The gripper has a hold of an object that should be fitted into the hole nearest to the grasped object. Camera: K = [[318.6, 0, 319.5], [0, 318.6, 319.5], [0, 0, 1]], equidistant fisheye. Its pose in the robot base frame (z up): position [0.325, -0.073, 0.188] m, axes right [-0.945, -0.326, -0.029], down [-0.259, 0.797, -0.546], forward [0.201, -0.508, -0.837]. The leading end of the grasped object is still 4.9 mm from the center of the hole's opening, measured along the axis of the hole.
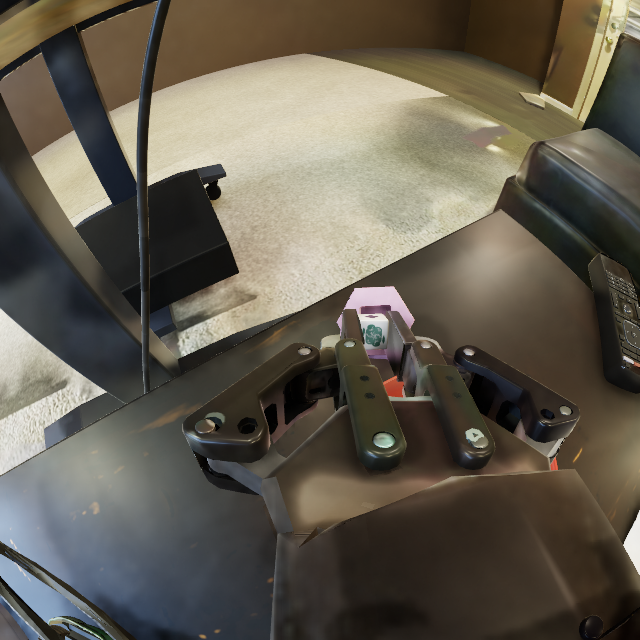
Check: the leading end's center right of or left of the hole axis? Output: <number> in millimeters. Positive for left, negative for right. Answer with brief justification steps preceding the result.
Leading end at [368, 327], hole at [375, 321]
Gap along the axis ≈ 4.9 mm
Pushed straight in, it lands at [369, 327]
Its miss has a component of 6.4 px left
Scale that way ≈ 1.73 px/mm
Offset = 6.4 / 1.73 = 3.7 mm
So: 3.7

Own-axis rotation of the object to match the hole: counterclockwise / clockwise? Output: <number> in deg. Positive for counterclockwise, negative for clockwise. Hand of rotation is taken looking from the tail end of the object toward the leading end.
4

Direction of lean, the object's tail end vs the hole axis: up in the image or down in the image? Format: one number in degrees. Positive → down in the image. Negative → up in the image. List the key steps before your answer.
Leading end at [368, 327]
10 mm back along its center line: [371, 332]
If it were straight, that would be at [367, 328]
The difference has a component of 4.0 px down in the image
At about 1.89 px/mm, that's 4.0 / 1.89 = 2.1 mm
Its tail end leans asin(2.1 / 10) = 12° that way, so its leading end points up in the image
So: 12

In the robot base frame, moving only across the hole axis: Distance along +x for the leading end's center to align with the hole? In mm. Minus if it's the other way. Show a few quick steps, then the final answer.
Move right ≈ 3.7 mm, along [-0.97, -0.20, 0.15]
Move down in the image ≈ -3.3 mm, along [-0.25, 0.78, -0.57]
x: 3.7 × -0.97 + -3.3 × -0.25 = -2.8 mm
So: -2.8

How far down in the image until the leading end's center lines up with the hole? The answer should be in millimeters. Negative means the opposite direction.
-3.3

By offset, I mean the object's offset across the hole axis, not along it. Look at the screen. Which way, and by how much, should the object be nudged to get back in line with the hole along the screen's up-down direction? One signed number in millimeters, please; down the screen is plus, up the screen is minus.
-3.3 mm

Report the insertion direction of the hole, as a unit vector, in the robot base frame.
[0.00, -0.59, -0.81]

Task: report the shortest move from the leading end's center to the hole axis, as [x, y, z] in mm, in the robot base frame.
[-2.7, -3.3, 2.4]

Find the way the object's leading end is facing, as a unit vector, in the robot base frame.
[0.26, -0.68, -0.68]

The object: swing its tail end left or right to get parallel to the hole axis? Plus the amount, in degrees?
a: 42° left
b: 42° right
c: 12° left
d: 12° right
c

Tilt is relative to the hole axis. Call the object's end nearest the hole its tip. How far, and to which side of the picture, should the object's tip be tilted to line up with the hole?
12° to the right

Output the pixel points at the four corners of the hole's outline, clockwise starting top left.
[359, 305], [390, 304], [391, 337], [360, 338]

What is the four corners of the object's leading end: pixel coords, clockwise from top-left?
[354, 313], [383, 313], [381, 341], [353, 341]

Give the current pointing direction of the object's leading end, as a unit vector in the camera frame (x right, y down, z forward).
[0.00, -0.24, 0.97]
